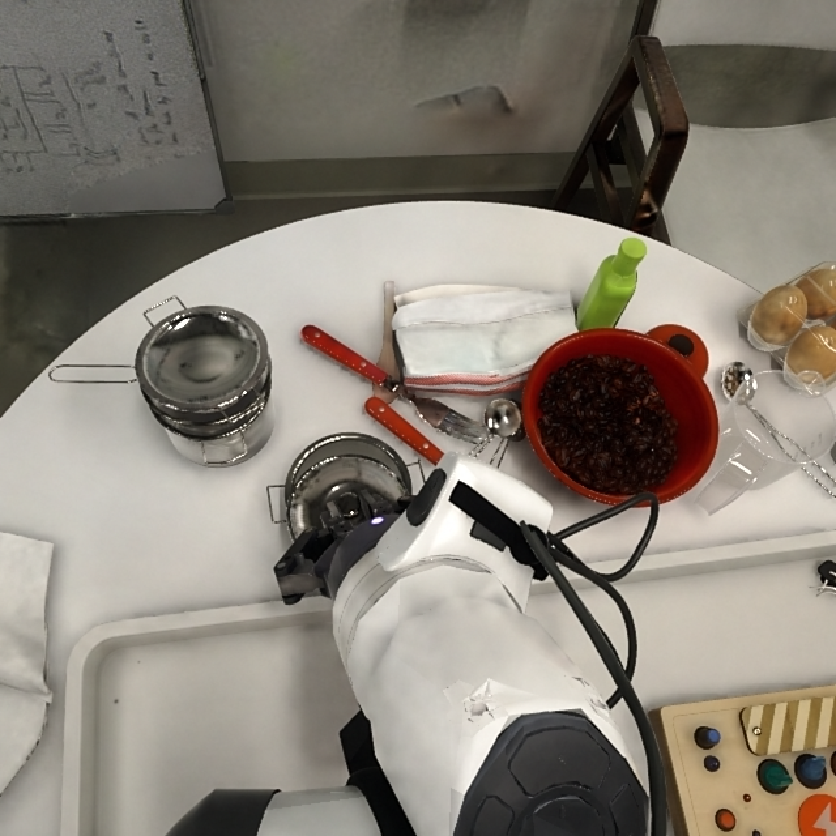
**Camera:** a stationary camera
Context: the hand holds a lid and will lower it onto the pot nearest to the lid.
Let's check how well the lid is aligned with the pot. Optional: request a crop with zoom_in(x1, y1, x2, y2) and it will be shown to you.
zoom_in(240, 410, 550, 720)
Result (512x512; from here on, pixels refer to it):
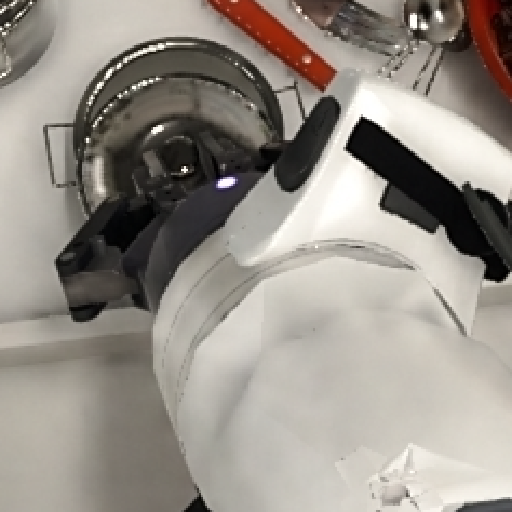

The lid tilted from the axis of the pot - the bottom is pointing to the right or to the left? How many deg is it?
right, 1°

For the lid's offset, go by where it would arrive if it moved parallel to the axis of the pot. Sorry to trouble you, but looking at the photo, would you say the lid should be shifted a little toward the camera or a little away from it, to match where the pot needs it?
away

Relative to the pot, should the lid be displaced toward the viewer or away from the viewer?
Away from the viewer
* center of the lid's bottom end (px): [180, 168]
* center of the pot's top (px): [179, 131]
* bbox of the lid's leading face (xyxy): [76, 73, 283, 270]
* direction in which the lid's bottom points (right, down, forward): [-0.05, 0.44, 0.90]

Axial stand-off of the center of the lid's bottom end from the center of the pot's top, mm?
Unclear at this size: probably 0 to 33 mm. A closer look would help.
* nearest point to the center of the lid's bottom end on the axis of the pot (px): [179, 124]
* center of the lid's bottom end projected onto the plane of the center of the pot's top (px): [180, 175]
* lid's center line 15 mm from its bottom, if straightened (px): [180, 158]
